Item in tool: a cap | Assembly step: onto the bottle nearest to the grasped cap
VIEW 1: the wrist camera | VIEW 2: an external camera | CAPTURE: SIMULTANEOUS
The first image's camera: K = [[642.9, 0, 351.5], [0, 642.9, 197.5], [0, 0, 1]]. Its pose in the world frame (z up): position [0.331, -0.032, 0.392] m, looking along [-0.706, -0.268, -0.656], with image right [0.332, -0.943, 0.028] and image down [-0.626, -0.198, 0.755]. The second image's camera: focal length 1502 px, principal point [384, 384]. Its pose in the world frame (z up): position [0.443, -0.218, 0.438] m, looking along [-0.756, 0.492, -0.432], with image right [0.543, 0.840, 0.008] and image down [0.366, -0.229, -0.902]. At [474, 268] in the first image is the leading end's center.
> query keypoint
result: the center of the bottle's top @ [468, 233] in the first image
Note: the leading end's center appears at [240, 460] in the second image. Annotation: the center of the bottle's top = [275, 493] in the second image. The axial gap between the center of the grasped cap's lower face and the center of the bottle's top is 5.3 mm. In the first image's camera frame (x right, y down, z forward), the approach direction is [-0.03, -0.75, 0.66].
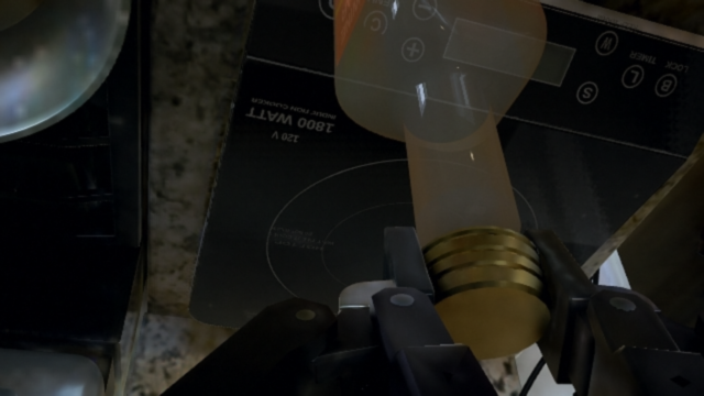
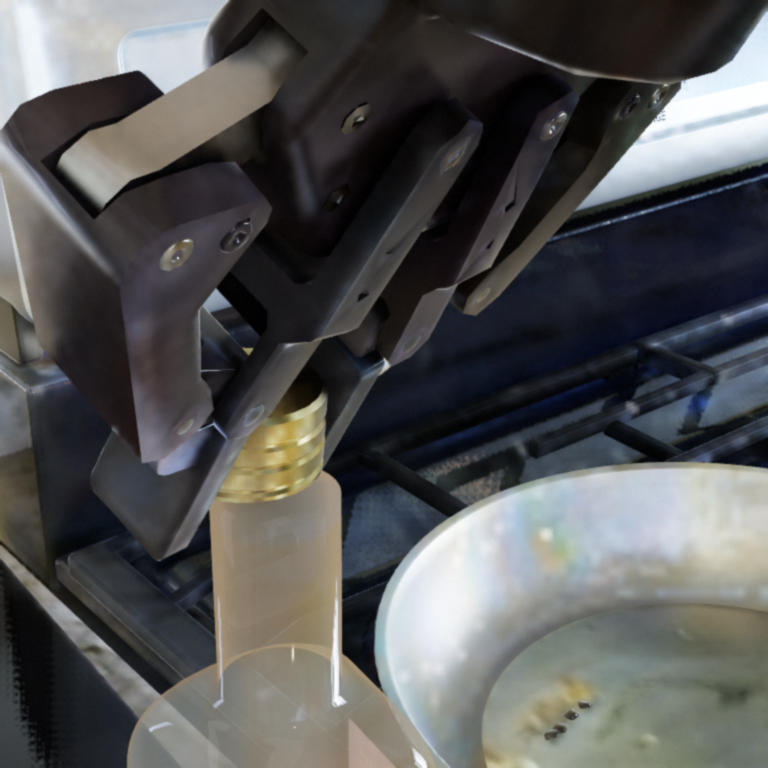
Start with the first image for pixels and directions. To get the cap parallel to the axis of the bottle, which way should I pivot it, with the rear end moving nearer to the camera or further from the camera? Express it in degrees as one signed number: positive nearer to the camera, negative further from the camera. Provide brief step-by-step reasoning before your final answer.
Leading end at [474, 268]
10 mm back along its center line: [480, 302]
If it were straight, that would be at [481, 303]
The difference has a component of 1.6 px nearer to the camera
At about 2.24 px/mm, that's 1.6 / 2.24 = 0.7 mm
Its rear end leans asin(0.7 / 10) = 4° that way, so its leading end points further from the camera
=> -4

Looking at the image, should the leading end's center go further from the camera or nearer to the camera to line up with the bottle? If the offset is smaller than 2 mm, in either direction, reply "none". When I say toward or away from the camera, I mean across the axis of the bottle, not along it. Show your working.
The first image: leading end at [474, 268], bottle at [468, 233]
The second image: leading end at [240, 460], bottle at [275, 493]
Let g be the gap along the axis, d the offset away from the first image's camera, and s the offset to the right in the first image
s ≈ 0.0 mm
In the first image it looks 8.6 mm out along the axis: 0.8 g + 0.6 d = 8.6
In the second image it looks -6.4 mm across the axis (right is positive): -0.88 d - 0.47 s = -6.4
Solving: g = 5.3 mm, d = 7.3 mm
=> nearer

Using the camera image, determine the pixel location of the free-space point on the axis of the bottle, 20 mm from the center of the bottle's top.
[481, 305]

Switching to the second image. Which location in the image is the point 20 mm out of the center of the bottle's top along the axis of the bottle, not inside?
[272, 397]

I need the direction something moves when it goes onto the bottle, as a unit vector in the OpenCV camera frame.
[-0.01, 0.90, 0.43]

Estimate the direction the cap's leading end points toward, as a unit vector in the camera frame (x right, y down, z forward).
[-0.08, 0.89, 0.45]

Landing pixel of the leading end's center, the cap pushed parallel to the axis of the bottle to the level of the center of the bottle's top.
[241, 485]

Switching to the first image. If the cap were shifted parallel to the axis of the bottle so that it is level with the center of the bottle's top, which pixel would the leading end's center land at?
[471, 250]
